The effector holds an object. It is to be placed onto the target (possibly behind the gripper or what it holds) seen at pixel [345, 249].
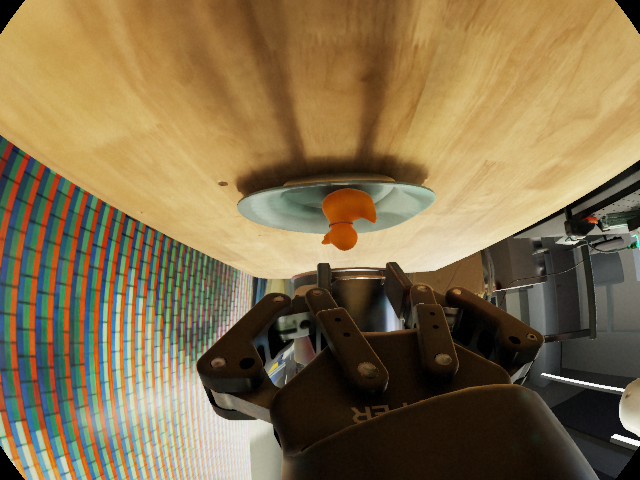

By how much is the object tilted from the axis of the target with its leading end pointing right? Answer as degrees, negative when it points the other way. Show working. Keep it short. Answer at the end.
Leading end at (347, 278)
20 mm back along its center line: (348, 301)
If it were straight, that would be at (348, 302)
The difference has a component of 0.2 px left
At about 1.2 px/mm, that's 0.2 / 1.2 = 0.2 mm
Its tail end leans asin(0.2 / 20) = 1° that way, so its leading end points right
So: 1
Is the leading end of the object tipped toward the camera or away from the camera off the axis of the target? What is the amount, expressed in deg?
3° away
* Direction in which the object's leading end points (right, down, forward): [-0.02, -0.95, 0.31]
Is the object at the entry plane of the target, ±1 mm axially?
No
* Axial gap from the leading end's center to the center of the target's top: 25.7 mm
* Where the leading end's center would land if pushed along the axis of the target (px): (345, 249)
